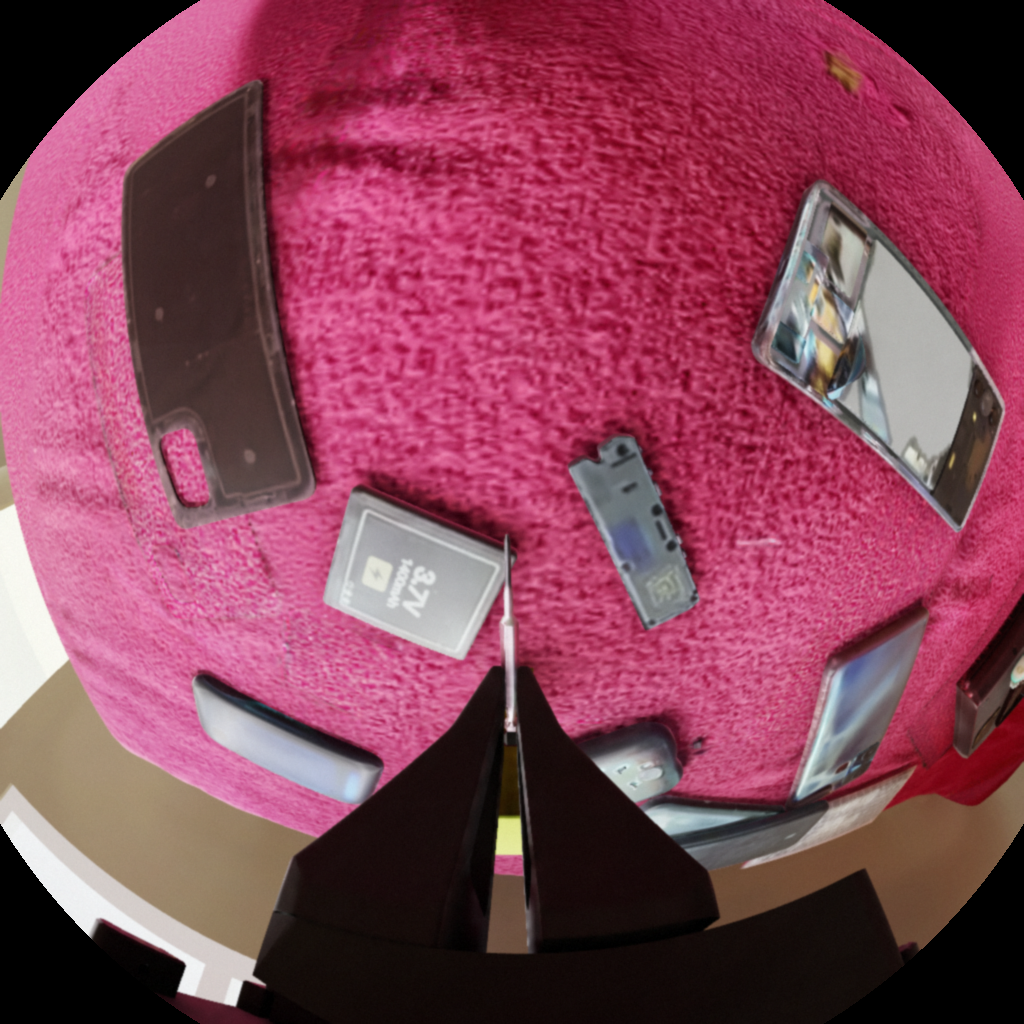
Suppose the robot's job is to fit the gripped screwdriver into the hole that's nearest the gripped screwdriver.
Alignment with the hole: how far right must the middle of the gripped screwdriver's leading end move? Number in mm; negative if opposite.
0

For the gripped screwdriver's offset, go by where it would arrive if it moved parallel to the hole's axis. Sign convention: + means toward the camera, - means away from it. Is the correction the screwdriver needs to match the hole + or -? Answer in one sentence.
The correction is -.

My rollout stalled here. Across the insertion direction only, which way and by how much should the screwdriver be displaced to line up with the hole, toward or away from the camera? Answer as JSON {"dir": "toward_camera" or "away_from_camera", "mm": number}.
{"dir": "away_from_camera", "mm": 3}

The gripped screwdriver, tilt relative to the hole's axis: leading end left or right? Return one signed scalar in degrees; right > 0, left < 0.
0

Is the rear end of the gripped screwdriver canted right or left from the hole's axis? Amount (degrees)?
0°
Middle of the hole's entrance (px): (511,738)
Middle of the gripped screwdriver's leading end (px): (511,727)
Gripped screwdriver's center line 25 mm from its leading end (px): (509,666)
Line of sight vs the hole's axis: 38°
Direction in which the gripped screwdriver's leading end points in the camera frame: [0.02, 0.93, 0.36]
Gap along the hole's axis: 9 mm
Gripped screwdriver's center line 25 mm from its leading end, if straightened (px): (509,666)
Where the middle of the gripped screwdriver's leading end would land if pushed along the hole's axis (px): (512,744)
